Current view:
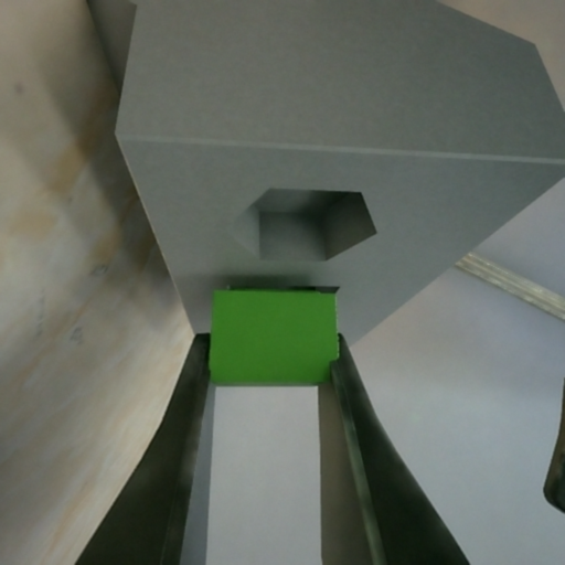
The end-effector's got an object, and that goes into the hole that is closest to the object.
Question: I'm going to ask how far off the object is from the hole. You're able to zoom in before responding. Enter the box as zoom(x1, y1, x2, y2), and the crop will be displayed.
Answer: zoom(120, 150, 420, 450)
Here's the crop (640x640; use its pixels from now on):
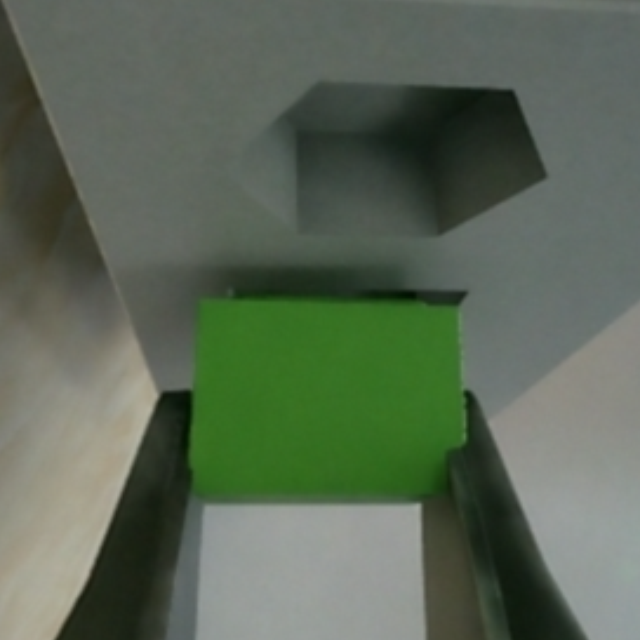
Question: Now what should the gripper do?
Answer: Swing the object's rear end 5° towards the camera, pivoting on its leading end. Shift the object 2.6 mm right and 12.9 mm away from the camera. Then guide it straight in.
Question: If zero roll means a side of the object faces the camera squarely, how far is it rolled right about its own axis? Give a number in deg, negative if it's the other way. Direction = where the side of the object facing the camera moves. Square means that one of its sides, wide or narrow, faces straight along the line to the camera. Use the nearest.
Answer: 5
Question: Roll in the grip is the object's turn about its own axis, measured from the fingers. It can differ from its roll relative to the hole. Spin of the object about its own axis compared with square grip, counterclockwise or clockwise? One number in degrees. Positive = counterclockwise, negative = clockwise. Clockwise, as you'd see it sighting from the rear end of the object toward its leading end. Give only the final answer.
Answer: -1
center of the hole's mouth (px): (337, 329)
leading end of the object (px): (319, 323)
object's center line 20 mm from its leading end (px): (318, 470)
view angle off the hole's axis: 71°
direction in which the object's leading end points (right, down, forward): [0.00, -0.95, 0.30]
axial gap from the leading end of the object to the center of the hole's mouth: 3.4 mm
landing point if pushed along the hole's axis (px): (319, 300)
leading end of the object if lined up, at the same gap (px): (338, 350)
